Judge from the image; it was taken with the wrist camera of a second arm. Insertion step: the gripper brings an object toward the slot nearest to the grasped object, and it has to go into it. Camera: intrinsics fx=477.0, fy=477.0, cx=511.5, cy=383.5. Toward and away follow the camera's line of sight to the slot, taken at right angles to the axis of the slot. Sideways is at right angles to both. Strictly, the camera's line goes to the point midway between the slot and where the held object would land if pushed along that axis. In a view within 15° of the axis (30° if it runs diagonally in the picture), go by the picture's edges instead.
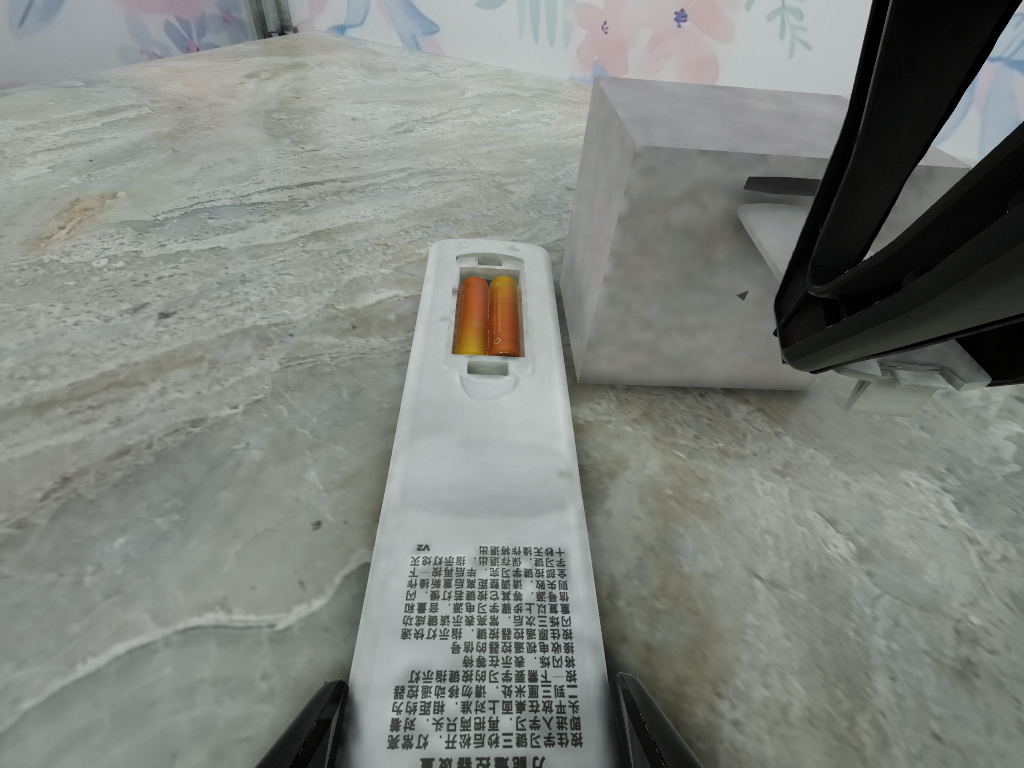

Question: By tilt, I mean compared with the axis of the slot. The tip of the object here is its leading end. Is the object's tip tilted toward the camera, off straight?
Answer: No.
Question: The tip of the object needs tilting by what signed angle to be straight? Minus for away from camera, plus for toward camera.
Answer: +5°
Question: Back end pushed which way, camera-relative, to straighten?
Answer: Away from the camera.
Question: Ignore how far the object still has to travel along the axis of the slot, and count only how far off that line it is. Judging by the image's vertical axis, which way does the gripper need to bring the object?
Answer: Up
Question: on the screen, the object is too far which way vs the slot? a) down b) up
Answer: a
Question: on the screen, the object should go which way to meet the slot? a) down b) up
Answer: b
